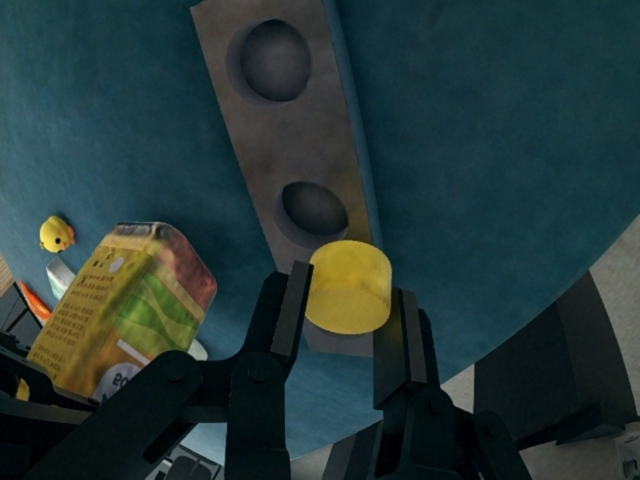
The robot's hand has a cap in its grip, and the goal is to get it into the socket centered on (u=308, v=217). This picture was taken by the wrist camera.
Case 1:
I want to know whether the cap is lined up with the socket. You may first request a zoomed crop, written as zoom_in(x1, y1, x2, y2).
zoom_in(230, 70, 530, 370)
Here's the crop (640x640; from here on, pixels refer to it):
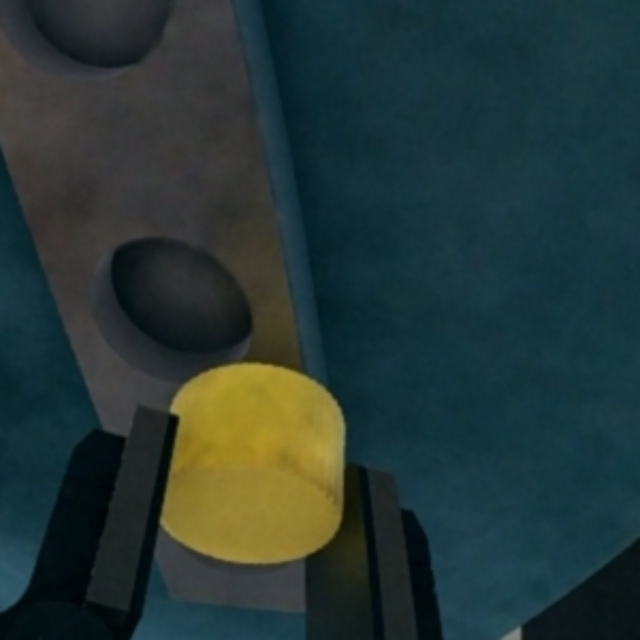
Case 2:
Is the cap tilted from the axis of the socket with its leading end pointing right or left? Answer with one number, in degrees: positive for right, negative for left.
-11
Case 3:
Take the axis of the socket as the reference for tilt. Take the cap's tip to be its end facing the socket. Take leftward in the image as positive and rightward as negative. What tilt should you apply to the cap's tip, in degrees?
-11°
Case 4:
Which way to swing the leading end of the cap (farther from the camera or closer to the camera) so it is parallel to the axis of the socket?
farther
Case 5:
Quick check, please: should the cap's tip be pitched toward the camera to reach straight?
No
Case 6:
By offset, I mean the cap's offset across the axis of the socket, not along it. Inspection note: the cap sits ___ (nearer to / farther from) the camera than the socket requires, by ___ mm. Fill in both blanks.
Farther from, 3.9 mm
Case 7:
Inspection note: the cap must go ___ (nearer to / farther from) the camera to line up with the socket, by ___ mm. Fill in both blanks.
Nearer to, 3.9 mm
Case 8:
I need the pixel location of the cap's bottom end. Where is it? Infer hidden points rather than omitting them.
(256, 424)
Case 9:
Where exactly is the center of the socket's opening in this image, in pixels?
(168, 314)
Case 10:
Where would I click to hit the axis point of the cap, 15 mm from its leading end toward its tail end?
(248, 496)
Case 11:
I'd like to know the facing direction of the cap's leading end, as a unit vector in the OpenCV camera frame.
[0.15, -0.70, 0.70]
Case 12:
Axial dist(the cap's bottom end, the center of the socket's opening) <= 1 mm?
no
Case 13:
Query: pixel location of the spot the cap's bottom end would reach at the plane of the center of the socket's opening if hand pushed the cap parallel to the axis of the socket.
(271, 382)
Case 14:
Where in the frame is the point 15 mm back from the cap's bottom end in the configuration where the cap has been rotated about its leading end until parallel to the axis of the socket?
(234, 485)
